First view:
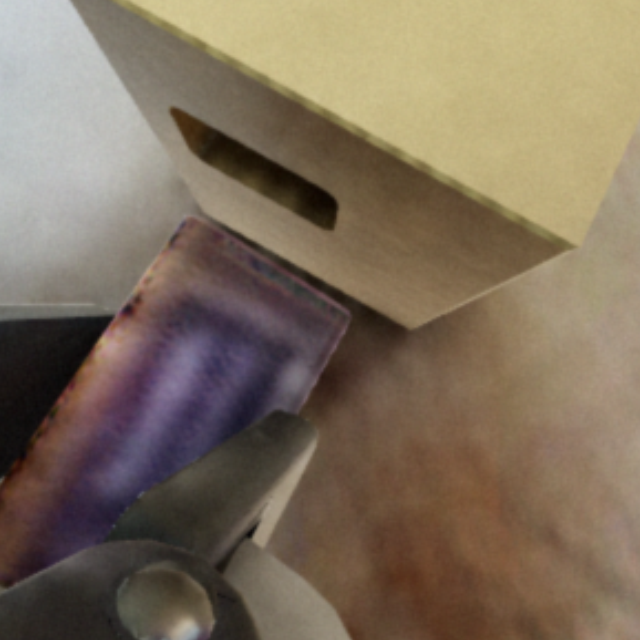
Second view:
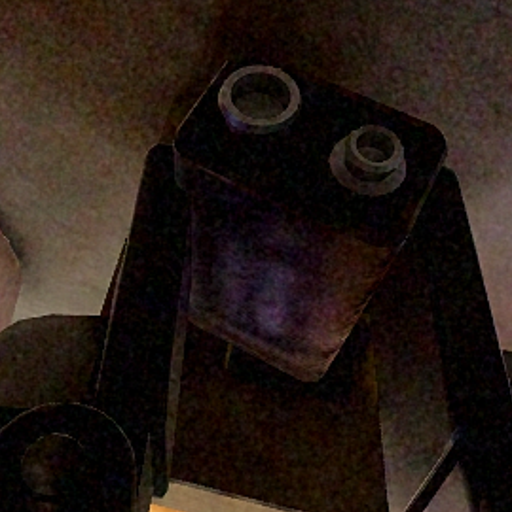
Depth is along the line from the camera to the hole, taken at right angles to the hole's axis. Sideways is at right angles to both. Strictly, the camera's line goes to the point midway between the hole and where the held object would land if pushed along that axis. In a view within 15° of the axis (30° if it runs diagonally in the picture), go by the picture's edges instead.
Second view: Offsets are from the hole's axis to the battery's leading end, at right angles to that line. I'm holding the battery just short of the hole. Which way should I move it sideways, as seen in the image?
Right.
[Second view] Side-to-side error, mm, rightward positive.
-8.6 mm
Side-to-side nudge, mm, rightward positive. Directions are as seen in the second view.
8.6 mm
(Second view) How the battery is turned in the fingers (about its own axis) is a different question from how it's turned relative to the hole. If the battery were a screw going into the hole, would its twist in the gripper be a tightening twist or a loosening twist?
It would be a tightening twist of 23.7 degrees.
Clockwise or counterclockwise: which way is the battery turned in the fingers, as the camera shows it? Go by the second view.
clockwise
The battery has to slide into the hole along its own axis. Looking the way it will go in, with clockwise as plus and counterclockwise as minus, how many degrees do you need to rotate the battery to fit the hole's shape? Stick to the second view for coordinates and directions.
-15.5°
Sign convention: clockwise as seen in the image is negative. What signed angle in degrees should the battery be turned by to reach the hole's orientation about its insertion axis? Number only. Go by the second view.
15.5
